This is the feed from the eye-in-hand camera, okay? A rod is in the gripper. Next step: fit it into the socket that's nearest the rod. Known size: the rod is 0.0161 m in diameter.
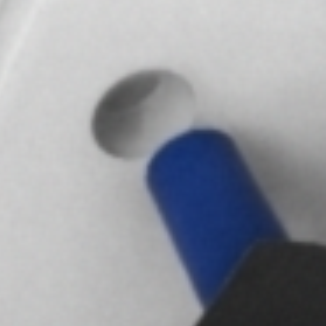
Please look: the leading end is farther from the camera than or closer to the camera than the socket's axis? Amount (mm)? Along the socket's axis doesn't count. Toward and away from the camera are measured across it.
Farther, 12 mm
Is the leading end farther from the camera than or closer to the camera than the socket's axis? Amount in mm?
Farther, 12 mm
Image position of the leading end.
[191, 165]
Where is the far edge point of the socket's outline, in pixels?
[165, 150]
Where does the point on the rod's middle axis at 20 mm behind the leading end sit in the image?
[236, 252]
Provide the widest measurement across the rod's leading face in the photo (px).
99 px
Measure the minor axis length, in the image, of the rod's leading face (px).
69 px
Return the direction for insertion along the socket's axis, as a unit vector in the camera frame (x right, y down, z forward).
[-0.40, -0.65, 0.65]
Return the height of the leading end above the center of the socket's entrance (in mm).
2 mm
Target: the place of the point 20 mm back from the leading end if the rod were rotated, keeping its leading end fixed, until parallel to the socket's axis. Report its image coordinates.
[241, 248]
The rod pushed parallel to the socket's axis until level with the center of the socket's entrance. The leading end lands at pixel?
[186, 157]
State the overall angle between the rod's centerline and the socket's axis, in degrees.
3°
